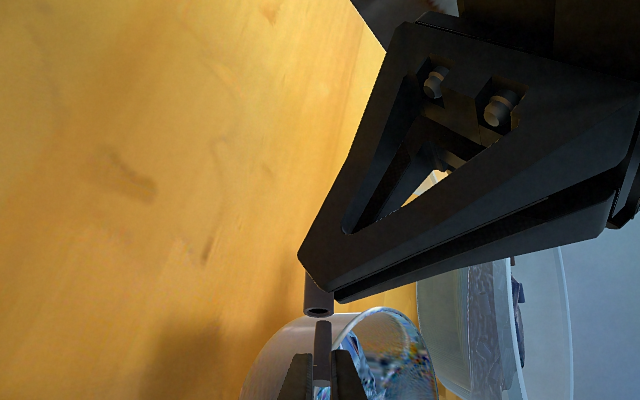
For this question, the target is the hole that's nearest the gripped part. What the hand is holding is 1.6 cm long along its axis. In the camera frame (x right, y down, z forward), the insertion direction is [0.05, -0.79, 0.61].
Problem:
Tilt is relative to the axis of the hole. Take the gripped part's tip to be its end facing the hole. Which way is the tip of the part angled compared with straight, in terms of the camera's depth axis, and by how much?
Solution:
Away from the camera, 4.7°
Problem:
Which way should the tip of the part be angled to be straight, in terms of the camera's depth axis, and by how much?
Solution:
Toward the camera, 4.7°
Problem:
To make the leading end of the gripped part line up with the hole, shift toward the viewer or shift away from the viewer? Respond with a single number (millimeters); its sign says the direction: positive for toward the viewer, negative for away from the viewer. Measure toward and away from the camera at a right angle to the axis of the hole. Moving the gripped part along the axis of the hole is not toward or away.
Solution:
6.0
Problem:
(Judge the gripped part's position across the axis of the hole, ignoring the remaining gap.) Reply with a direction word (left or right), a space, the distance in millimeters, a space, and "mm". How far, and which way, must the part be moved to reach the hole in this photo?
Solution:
left 1.6 mm
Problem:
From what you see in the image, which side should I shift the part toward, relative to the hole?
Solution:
The left
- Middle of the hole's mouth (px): (318, 312)
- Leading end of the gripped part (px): (323, 323)
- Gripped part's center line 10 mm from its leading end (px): (322, 359)
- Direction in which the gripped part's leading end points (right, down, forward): [0.05, -0.74, 0.67]
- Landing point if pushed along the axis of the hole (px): (323, 320)
